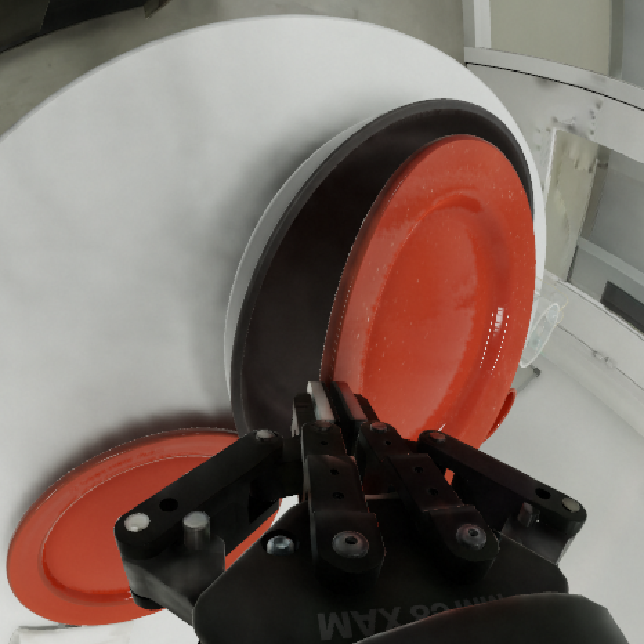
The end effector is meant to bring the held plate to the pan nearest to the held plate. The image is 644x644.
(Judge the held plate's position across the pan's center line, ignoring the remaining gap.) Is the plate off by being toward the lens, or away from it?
Toward the lens, 15 mm.
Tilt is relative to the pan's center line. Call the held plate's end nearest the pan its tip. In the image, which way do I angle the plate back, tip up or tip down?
Tip up
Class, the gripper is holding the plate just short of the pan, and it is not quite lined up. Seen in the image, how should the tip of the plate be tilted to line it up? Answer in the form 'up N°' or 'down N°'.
up 13.5°
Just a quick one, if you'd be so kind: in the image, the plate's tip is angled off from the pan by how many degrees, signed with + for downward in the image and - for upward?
+13.5°
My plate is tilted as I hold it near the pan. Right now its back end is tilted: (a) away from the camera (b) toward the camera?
b
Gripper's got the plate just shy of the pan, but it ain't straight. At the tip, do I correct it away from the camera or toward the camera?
Toward
